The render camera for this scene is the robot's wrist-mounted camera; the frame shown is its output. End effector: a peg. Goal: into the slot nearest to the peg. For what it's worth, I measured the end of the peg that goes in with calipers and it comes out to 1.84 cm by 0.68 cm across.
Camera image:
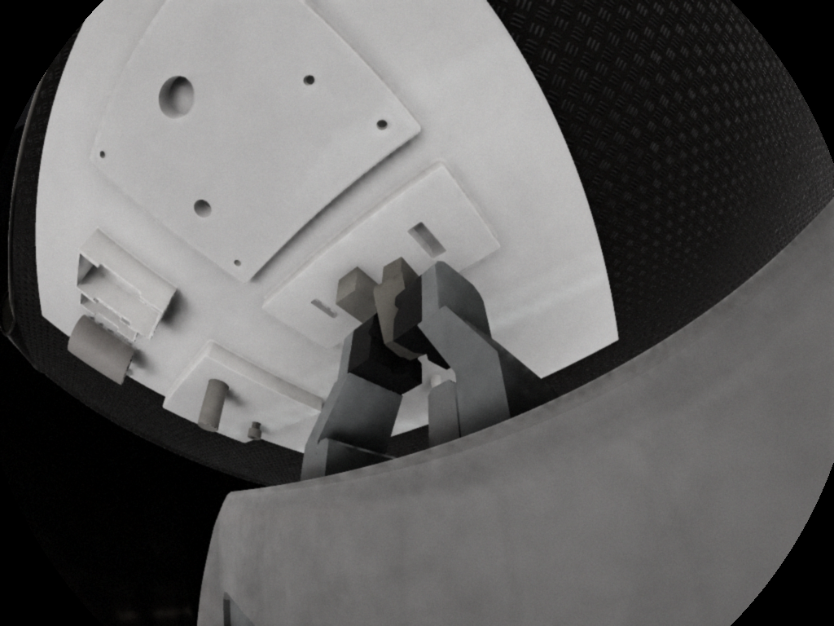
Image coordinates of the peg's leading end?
(409, 281)
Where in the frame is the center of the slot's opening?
(427, 241)
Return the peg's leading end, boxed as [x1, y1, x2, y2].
[383, 256, 434, 302]
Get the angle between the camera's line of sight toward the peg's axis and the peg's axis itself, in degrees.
41°
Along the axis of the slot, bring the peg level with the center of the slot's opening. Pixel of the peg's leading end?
(403, 220)
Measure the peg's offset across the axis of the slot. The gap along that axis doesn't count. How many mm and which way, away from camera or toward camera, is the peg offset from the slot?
12.5 mm toward the camera.
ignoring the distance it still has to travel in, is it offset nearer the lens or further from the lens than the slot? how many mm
nearer the lens, 12.5 mm
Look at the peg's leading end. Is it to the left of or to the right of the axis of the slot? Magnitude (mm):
Left, 8.6 mm
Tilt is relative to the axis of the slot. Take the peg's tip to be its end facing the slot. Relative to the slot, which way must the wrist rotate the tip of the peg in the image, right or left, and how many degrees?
Left, 4 degrees
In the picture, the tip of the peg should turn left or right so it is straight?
left
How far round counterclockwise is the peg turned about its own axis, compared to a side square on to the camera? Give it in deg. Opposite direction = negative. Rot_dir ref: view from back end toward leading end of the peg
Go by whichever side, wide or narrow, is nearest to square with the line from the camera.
34
